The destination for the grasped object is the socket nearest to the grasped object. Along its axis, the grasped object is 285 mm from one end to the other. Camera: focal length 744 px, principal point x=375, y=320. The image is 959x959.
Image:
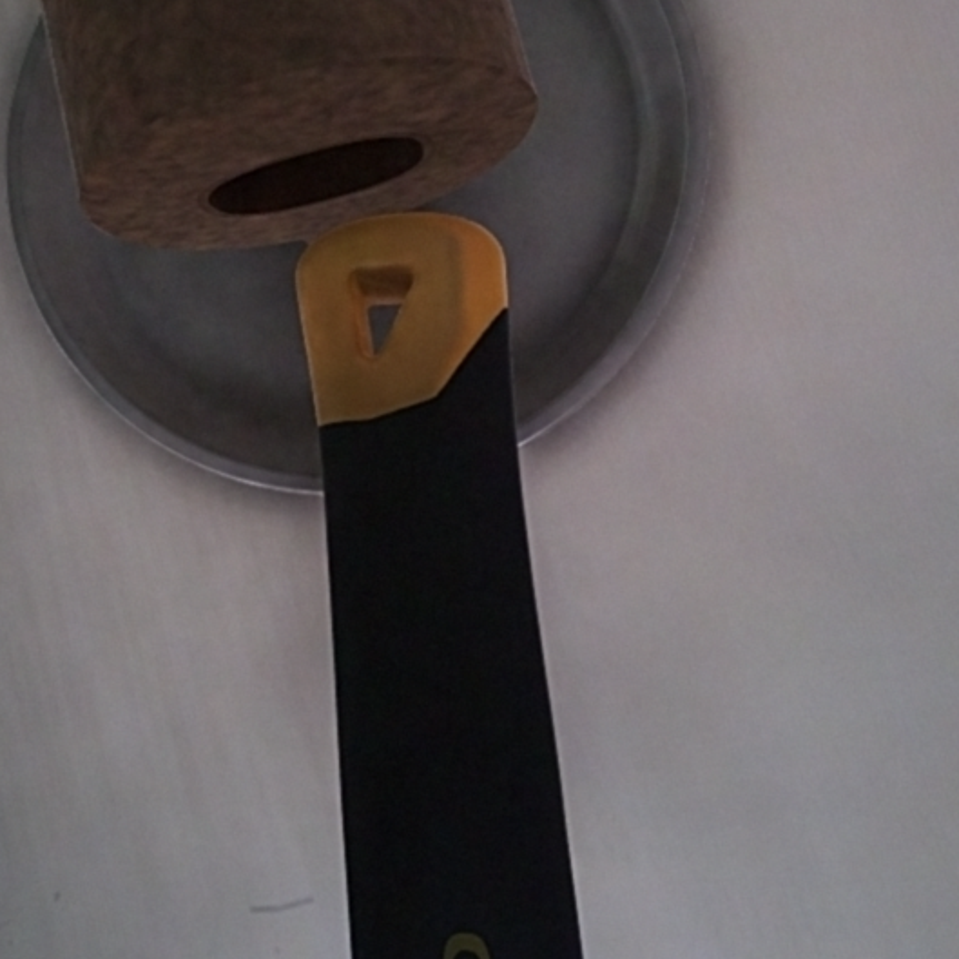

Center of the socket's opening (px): x=317, y=178
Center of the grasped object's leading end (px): x=395, y=229
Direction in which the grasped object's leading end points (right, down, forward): [-0.07, -0.96, 0.26]
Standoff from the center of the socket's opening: 13.8 mm
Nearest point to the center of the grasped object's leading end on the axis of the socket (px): x=334, y=249
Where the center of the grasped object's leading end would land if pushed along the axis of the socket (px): x=377, y=157
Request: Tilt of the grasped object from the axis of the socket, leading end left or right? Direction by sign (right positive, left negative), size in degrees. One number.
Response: 9
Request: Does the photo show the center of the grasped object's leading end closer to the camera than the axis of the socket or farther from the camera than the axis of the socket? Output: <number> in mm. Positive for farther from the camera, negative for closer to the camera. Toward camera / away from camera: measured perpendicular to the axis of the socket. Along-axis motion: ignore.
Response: -3.5
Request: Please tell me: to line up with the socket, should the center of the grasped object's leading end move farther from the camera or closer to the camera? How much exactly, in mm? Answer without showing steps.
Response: Farther, 3.5 mm
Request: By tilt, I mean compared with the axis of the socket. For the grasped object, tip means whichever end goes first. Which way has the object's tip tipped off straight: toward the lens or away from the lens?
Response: Away from the lens, by 8°.
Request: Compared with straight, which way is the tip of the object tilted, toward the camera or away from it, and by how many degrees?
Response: Away from the camera, 8°
